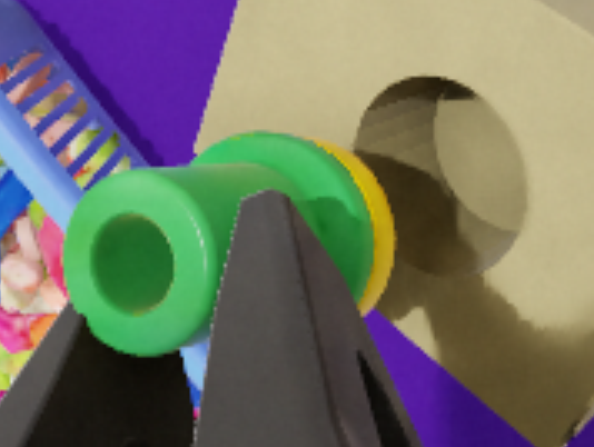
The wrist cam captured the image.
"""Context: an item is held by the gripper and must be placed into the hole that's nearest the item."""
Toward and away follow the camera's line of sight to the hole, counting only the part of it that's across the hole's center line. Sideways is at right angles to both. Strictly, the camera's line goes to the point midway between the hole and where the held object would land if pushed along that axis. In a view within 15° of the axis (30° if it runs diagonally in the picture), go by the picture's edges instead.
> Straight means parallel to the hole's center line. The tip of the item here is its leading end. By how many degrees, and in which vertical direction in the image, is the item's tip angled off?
6° down
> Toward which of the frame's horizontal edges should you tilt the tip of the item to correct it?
Toward the top edge
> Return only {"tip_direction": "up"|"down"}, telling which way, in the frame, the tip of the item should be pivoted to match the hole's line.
{"tip_direction": "up"}
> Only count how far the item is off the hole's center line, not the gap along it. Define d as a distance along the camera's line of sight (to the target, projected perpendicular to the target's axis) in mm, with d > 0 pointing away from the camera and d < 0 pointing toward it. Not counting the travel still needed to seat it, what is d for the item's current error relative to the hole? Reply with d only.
6.7
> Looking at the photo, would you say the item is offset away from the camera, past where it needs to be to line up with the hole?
Yes
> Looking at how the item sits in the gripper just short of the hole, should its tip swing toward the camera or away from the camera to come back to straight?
Its tip should swing 21° toward the camera.
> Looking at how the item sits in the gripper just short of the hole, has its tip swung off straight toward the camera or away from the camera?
Its tip has swung 21° away from the camera.
